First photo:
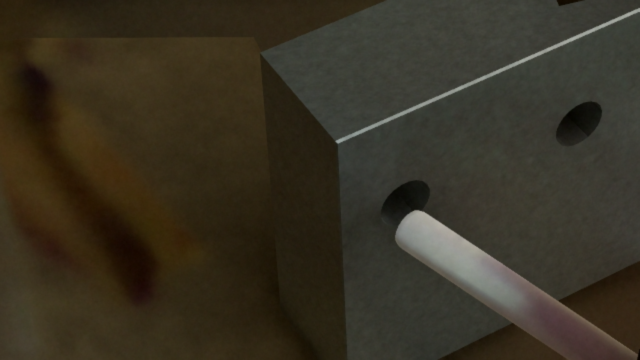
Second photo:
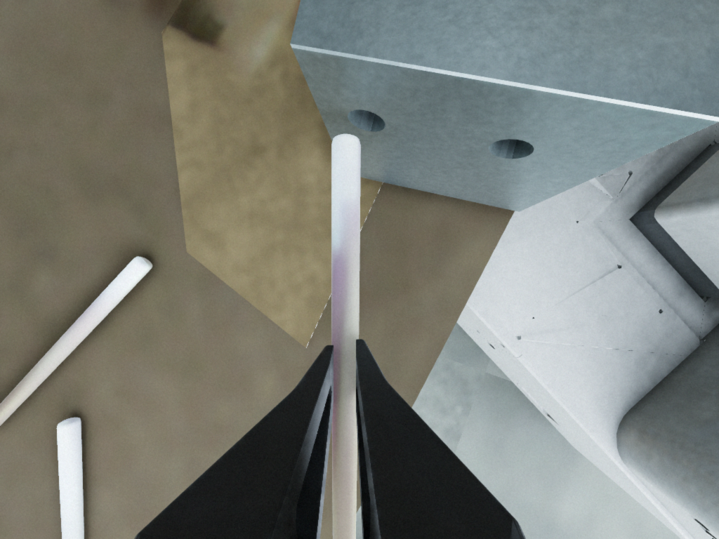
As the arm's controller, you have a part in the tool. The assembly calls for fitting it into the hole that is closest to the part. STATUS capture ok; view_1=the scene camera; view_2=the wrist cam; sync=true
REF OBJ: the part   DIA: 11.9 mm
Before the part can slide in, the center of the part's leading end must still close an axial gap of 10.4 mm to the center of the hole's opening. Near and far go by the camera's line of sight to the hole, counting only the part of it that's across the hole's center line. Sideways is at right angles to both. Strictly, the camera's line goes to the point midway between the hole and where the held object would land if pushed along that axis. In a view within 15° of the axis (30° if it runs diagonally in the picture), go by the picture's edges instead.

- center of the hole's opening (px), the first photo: (405, 203)
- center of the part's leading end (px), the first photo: (407, 226)
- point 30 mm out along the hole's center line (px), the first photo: (463, 270)
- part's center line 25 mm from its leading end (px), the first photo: (473, 270)
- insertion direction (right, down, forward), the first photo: [-0.50, -0.61, 0.62]
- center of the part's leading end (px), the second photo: (346, 139)
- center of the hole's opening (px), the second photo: (366, 121)
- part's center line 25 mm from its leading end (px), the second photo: (345, 198)
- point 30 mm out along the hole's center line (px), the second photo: (349, 190)
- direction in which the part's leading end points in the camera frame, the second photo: [0.00, -1.00, 0.04]
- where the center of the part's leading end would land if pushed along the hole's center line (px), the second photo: (352, 114)
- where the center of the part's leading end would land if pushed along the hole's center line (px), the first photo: (387, 203)

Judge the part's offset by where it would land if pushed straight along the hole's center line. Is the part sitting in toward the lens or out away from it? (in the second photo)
in

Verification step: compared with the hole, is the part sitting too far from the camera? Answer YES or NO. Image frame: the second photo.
NO

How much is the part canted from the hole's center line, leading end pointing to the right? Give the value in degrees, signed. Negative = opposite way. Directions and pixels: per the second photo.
-13.3

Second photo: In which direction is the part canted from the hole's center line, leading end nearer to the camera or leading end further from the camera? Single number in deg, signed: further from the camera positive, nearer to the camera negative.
5.4

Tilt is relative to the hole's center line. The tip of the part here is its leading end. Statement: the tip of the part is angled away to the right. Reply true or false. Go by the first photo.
false

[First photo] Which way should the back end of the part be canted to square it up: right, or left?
It should be canted left.
